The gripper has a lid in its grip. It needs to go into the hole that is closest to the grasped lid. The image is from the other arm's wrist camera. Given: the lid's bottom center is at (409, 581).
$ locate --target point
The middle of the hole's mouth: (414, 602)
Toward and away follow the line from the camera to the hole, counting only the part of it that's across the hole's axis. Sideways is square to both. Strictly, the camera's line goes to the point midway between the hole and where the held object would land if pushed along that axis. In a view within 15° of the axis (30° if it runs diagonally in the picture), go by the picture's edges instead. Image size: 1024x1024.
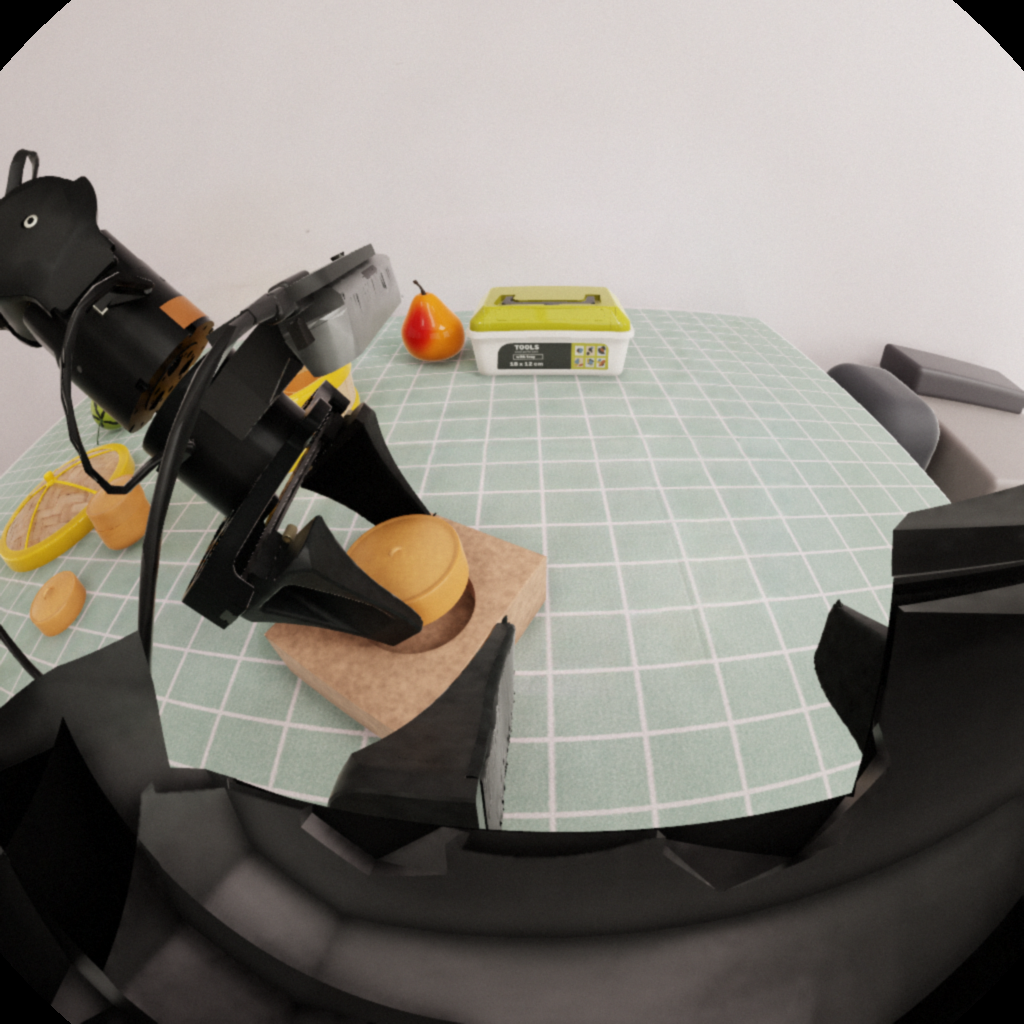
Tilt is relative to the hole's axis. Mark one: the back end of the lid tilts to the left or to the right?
left
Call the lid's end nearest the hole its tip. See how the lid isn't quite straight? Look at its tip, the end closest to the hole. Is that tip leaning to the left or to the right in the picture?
Right
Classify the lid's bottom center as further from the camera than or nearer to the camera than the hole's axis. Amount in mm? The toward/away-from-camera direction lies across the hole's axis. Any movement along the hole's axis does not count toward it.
Further, 4.2 mm
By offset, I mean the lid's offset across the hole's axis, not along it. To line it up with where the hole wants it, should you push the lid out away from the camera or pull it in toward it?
Pull in
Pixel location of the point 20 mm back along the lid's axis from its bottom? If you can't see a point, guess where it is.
(396, 553)
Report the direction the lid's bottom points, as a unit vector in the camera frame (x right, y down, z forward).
[0.16, 0.75, 0.65]
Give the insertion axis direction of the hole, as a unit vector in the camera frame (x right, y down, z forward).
[0.04, 0.76, 0.65]
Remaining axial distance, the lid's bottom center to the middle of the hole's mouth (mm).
11.8 mm
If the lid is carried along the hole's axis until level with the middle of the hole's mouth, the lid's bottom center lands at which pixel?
(413, 595)
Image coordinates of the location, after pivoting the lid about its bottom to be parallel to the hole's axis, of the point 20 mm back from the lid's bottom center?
(400, 553)
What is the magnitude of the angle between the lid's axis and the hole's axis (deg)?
7 deg
